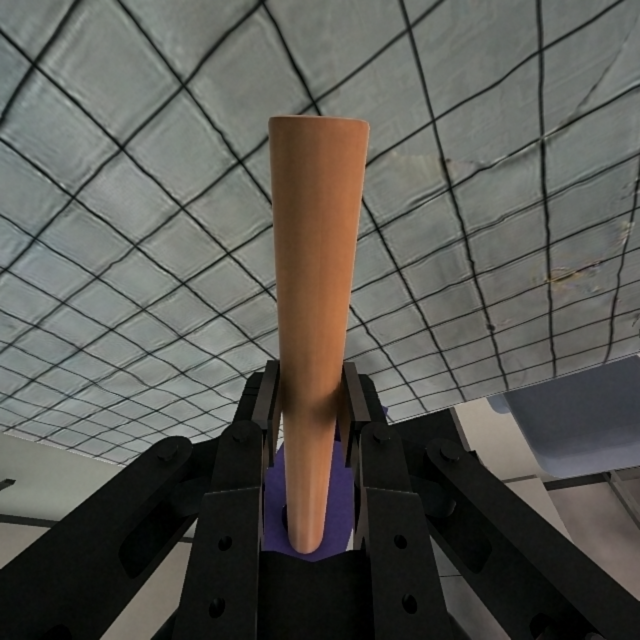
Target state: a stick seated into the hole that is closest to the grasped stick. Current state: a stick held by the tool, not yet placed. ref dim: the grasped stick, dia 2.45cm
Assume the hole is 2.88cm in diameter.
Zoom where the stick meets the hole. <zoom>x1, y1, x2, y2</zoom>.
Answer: <zoom>230, 430, 410, 610</zoom>
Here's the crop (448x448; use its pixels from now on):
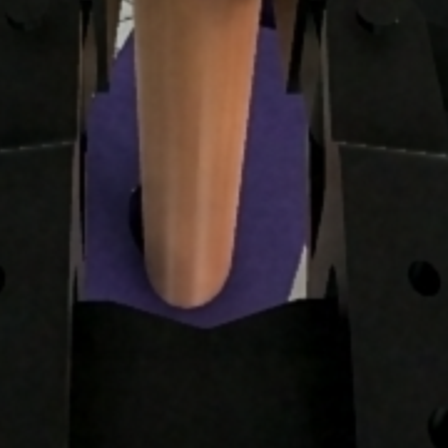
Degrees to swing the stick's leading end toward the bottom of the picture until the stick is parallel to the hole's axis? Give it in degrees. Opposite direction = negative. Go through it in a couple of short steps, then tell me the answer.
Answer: Leading end at [188, 256]
50 mm back along its center line: [191, 171]
If it were straight, that would be at [222, 221]
The difference has a component of 50.0 px toward the top of the picture
At about 4.92 px/mm, that's 50.0 / 4.92 = 10.2 mm
Its tail end leans asin(10.2 / 50) = 12° that way, so its leading end points toward the bottom of the picture
Answer: -12
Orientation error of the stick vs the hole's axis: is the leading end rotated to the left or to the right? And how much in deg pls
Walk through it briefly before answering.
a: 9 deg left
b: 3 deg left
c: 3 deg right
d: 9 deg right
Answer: Leading end at [188, 256]
50 mm back along its center line: [191, 171]
If it were straight, that would be at [222, 221]
The difference has a component of 31.2 px to the left
At about 4.1 px/mm, that's 31.2 / 4.1 = 7.6 mm
Its tail end leans asin(7.6 / 50) = 9° that way, so its leading end points to the right
Answer: d
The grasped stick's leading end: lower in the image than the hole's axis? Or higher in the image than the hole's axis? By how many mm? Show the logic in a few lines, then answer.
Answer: Leading end at [188, 256], hole at [176, 210]
Gap along the axis ≈ 3.3 mm
Pushed straight in, it lands at [186, 258]
Its miss has a component of 47.0 px toward the bottom of the picture
Scale that way ≈ 4.16 px/mm
Offset = 47.0 / 4.16 = 11.3 mm
Answer: 11.3 mm lower
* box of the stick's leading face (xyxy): [145, 207, 231, 309]
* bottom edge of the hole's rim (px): [174, 271]
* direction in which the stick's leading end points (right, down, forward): [-0.04, 0.83, 0.55]
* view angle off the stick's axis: 19 deg
